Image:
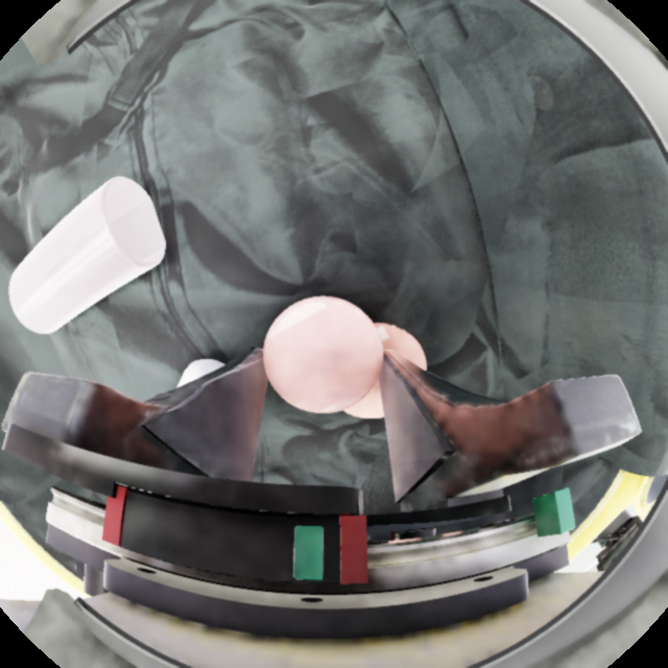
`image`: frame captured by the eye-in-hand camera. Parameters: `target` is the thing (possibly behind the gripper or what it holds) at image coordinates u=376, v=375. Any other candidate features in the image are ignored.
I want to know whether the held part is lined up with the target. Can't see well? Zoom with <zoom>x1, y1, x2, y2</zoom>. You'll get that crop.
<zoom>140, 170, 460, 490</zoom>
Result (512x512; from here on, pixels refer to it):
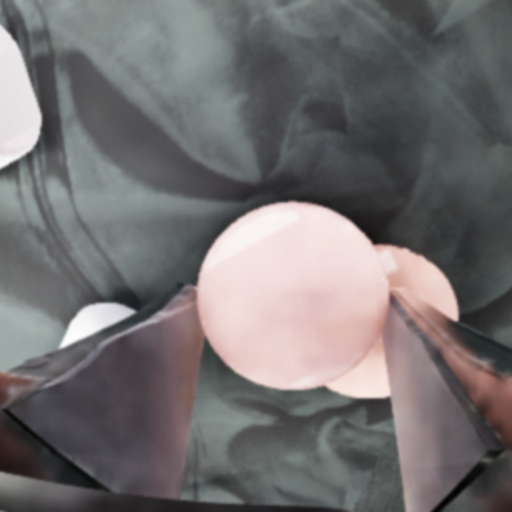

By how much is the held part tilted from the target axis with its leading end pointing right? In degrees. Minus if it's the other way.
-2

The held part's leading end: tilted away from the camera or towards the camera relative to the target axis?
away

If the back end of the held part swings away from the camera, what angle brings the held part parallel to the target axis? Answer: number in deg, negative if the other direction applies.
6

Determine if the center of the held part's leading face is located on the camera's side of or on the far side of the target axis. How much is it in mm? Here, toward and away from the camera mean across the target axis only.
camera's side, 21 mm
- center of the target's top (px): [378, 328]
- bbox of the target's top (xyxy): [293, 246, 458, 399]
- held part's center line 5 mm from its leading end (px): [293, 300]
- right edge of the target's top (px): [458, 310]
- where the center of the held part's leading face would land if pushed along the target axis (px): [293, 286]
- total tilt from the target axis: 6°
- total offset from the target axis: 32 mm
